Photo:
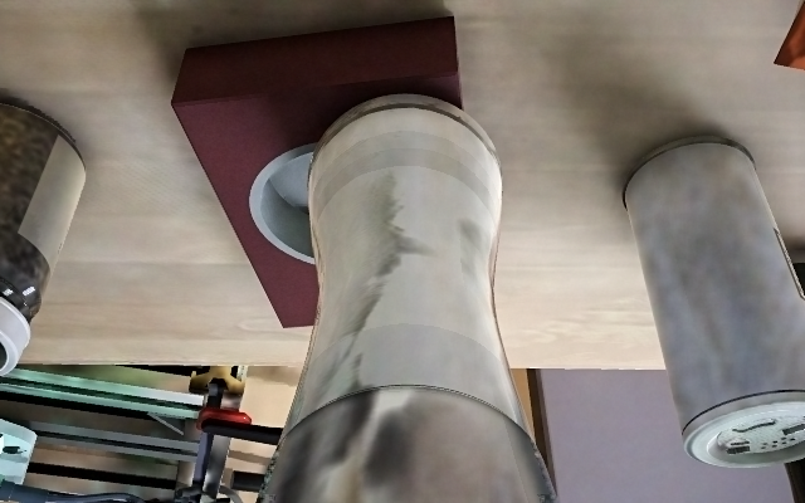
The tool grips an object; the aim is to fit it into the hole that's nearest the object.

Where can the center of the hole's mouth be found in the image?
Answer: [348, 211]
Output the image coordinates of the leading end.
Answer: [405, 187]
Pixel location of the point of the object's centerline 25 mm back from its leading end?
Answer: [405, 222]
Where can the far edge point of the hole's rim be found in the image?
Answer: [349, 264]
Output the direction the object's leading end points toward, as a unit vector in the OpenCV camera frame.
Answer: [0.00, -0.48, 0.87]
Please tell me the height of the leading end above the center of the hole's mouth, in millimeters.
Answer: 13.3 mm
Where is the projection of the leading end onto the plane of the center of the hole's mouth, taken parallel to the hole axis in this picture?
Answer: [405, 158]
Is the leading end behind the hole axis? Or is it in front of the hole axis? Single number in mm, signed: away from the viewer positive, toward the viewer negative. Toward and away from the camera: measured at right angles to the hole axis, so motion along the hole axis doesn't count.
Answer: -28.1
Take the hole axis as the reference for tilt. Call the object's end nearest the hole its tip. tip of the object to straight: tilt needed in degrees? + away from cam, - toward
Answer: -23°
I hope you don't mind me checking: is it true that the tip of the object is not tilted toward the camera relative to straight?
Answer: Yes
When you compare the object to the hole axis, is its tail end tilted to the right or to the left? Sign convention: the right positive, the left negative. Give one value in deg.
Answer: -1
